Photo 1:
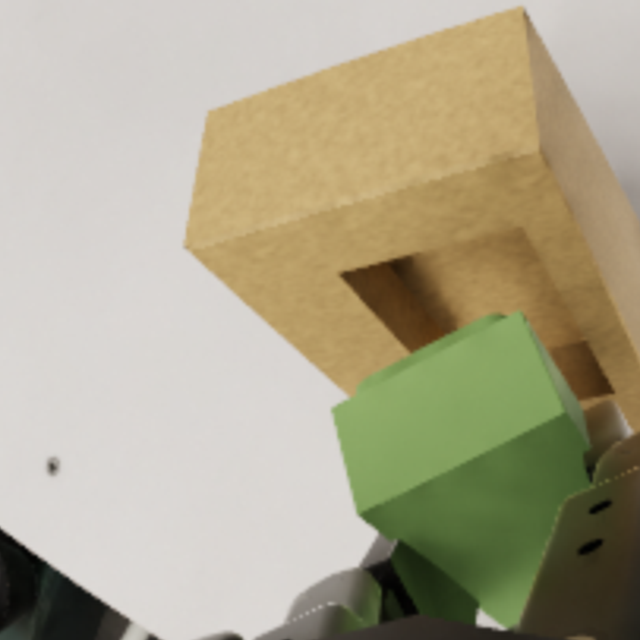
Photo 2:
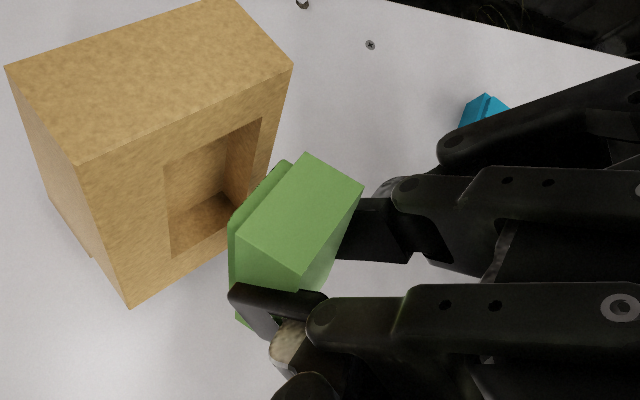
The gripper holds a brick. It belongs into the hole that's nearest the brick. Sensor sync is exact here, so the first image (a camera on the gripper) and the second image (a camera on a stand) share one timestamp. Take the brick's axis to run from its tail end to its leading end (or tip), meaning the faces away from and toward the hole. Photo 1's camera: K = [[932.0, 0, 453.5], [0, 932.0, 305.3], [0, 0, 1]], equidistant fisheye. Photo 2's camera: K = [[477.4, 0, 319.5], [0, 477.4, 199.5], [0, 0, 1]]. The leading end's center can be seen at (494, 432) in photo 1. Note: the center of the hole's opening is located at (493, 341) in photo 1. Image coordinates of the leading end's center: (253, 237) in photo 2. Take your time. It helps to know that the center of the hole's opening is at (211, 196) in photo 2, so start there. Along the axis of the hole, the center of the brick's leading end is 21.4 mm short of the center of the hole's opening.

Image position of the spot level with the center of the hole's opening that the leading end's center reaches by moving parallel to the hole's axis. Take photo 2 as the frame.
(214, 187)

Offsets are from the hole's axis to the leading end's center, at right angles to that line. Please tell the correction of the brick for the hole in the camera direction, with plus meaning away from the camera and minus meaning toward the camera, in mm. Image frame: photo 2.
+4.5 mm

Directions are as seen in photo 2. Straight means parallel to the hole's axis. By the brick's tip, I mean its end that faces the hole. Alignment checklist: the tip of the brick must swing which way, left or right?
right

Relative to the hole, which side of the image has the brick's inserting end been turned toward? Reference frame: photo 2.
Left

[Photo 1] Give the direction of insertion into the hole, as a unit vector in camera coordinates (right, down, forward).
[-0.03, -0.85, 0.53]

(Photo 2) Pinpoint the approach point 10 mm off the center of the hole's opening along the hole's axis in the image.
(229, 218)

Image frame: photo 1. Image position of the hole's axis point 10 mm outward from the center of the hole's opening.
(496, 387)

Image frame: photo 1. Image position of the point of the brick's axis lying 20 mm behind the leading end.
(530, 527)

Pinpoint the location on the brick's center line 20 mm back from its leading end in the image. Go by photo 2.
(306, 271)

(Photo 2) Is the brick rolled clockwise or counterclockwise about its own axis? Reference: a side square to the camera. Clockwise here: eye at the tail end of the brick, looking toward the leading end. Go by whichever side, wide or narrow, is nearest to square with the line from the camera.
clockwise

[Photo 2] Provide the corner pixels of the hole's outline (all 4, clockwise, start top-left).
(162, 166), (262, 116), (242, 216), (171, 259)

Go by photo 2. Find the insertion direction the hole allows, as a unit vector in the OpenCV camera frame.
[-0.63, -0.73, 0.25]

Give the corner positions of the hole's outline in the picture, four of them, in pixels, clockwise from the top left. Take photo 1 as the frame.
(337, 273), (521, 226), (615, 393), (473, 421)

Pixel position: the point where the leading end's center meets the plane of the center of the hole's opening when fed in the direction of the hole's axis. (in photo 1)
(488, 327)

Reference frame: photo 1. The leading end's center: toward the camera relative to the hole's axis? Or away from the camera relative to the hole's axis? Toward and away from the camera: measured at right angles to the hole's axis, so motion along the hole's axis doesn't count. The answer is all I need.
toward

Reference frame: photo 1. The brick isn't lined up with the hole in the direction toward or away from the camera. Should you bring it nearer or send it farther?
Farther

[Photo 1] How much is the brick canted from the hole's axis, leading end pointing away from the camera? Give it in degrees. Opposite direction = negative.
10.9

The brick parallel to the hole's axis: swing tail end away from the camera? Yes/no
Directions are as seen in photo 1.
yes
